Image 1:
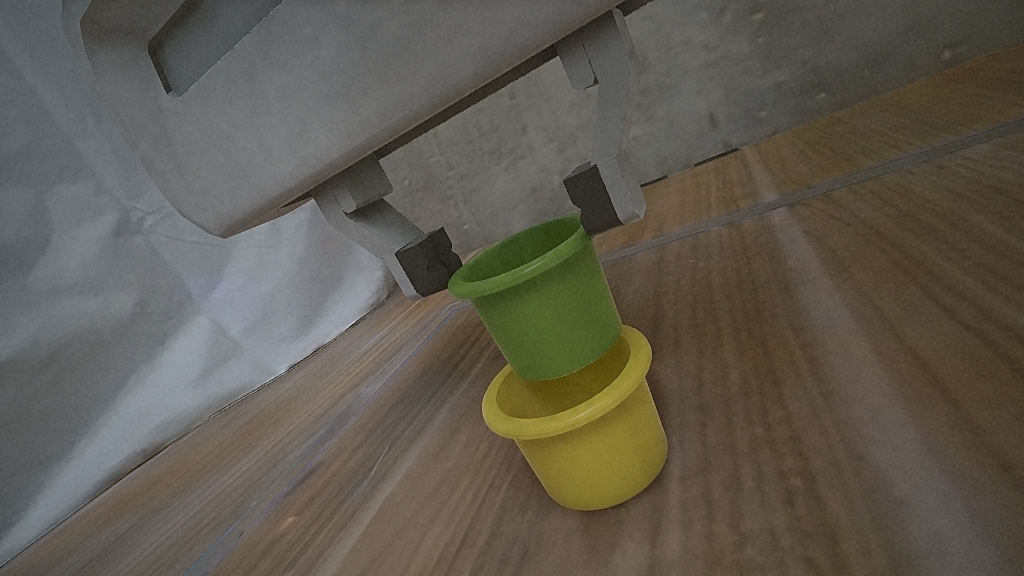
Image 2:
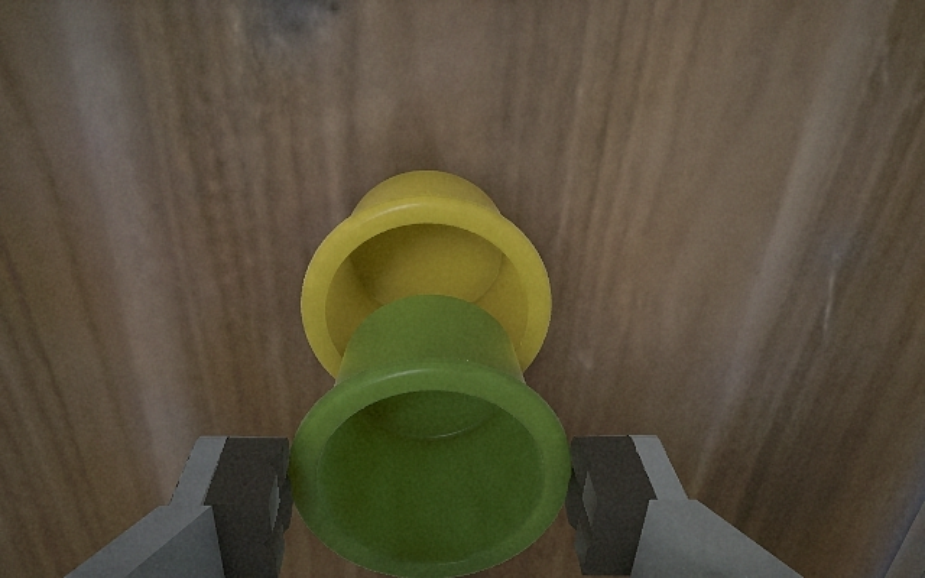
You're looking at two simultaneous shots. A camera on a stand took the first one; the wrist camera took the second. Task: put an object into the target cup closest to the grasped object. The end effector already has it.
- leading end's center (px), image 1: (566, 344)
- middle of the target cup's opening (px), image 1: (560, 369)
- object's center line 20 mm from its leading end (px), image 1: (541, 293)
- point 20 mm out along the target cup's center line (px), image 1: (533, 313)
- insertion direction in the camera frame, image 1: [0.42, 0.87, 0.26]
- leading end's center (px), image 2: (430, 369)
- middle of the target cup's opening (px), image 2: (427, 317)
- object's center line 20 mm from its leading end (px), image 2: (430, 426)
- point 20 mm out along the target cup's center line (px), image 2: (428, 371)
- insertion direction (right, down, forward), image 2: [-0.05, -0.49, 0.87]
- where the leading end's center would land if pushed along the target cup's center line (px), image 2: (430, 366)
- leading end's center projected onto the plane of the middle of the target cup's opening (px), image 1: (567, 347)

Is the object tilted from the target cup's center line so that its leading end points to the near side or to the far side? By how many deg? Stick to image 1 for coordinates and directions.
1° to the far side

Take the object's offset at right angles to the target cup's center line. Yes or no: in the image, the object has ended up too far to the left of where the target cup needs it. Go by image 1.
No

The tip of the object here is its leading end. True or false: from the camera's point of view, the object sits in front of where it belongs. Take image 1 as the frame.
False
